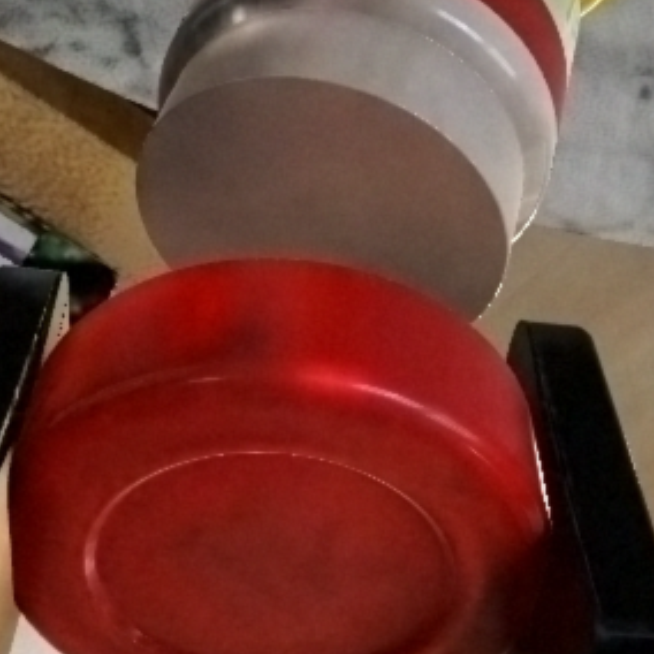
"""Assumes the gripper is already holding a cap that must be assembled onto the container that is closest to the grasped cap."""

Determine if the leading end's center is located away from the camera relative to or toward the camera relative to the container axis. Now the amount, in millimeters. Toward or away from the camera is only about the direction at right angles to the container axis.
1.1 mm toward
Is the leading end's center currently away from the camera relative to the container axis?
no
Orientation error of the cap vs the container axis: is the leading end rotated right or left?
left
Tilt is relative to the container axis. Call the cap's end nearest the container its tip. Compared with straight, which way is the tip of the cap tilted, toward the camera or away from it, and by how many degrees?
Away from the camera, 11°
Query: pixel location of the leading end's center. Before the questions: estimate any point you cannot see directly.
(279, 452)
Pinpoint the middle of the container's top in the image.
(314, 231)
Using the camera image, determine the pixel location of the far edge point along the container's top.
(278, 343)
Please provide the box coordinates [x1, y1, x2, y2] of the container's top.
[136, 76, 506, 356]
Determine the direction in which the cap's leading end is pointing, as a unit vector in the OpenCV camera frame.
[0.05, -0.61, 0.79]
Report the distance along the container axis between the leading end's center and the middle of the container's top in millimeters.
27.4 mm
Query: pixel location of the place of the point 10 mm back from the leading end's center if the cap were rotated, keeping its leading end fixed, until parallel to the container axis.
(246, 552)
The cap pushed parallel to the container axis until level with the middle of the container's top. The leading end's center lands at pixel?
(350, 235)
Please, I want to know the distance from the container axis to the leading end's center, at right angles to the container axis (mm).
3.8
